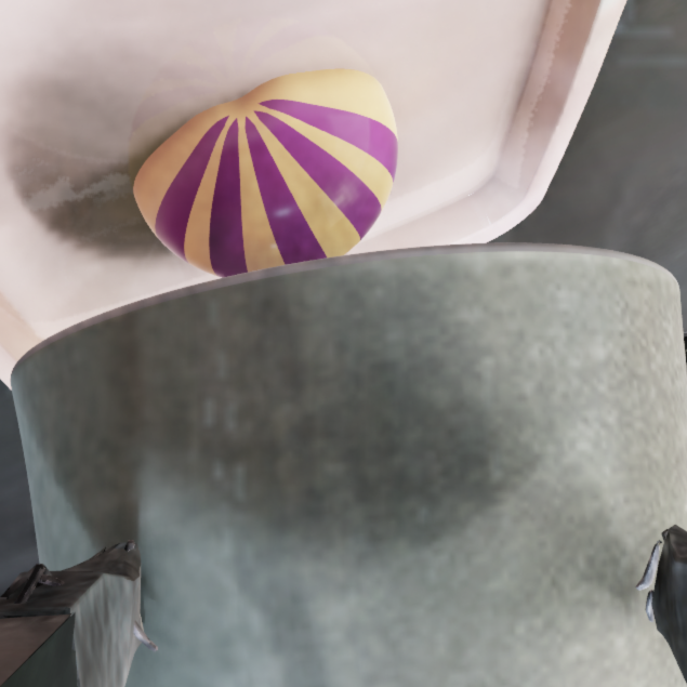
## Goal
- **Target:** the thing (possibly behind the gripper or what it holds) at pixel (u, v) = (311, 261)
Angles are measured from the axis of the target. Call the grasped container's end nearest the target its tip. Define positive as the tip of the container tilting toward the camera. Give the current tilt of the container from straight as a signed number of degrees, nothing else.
7
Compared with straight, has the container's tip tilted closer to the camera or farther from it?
Closer to the camera.
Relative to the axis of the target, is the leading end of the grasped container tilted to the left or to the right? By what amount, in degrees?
15° right
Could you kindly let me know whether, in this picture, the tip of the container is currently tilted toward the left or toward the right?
The tip is tilted toward the right.
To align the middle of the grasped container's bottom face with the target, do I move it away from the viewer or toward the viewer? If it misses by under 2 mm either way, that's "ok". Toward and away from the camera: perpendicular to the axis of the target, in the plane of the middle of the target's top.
away
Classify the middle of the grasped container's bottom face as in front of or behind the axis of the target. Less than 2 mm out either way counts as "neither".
in front
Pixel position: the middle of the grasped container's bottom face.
(347, 343)
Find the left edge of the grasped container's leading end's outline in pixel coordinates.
(36, 390)
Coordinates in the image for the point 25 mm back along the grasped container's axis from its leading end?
(365, 471)
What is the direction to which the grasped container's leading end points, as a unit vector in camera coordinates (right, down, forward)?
[-0.13, -0.97, 0.19]
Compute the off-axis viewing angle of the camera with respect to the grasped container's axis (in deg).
78
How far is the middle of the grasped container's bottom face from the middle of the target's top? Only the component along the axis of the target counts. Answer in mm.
21 mm
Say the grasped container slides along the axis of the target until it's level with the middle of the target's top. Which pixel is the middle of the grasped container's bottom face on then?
(308, 252)
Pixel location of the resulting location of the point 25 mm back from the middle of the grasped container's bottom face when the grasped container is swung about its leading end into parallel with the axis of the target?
(398, 460)
